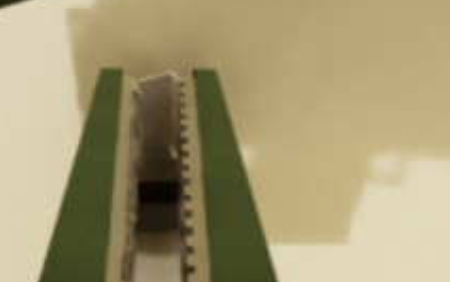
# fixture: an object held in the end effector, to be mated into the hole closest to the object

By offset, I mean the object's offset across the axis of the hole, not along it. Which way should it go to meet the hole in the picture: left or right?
Left

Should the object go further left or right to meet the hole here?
left

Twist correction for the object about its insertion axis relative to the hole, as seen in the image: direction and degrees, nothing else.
clockwise 24°

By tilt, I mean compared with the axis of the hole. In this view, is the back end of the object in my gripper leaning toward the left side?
No

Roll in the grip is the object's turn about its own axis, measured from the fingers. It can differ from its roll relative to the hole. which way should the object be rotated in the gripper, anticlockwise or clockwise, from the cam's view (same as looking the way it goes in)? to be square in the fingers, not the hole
clockwise

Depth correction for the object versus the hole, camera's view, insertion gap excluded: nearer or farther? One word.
nearer
